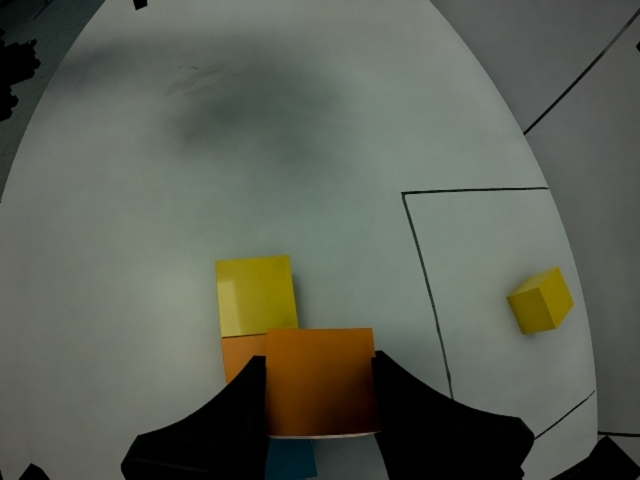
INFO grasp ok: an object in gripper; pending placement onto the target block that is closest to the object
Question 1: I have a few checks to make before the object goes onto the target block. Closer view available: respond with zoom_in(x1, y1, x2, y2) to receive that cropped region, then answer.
zoom_in(140, 210, 410, 480)
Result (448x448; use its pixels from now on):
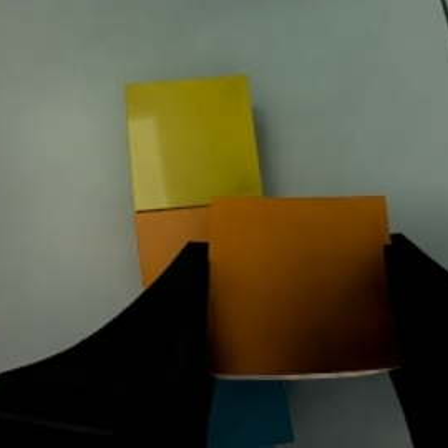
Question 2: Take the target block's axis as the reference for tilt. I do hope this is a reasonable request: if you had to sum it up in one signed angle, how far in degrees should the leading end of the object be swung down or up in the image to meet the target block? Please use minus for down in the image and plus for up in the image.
+19°
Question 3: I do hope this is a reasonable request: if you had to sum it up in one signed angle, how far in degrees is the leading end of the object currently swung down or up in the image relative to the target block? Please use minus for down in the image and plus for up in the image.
-19°
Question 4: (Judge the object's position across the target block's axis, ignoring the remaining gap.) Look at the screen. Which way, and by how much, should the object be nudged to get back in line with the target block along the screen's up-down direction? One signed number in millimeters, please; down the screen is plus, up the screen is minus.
-10.5 mm
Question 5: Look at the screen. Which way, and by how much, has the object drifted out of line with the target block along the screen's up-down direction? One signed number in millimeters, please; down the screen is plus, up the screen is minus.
+10.5 mm
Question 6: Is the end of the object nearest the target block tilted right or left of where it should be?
right
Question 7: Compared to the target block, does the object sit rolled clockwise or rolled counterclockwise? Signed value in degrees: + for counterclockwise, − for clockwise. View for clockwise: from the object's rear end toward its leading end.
-9
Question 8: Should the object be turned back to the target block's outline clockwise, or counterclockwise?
counterclockwise
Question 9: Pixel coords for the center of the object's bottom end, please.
(291, 311)
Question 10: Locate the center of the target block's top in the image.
(208, 272)
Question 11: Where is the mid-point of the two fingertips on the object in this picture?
(297, 266)
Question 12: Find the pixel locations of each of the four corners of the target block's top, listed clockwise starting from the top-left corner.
(132, 212), (264, 198), (284, 326), (151, 343)
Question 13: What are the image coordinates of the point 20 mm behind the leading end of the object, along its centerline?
(296, 299)
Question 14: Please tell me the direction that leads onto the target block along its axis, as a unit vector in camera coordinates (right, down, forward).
[-0.19, 0.35, 0.92]
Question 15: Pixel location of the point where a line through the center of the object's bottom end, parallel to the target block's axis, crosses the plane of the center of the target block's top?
(286, 306)
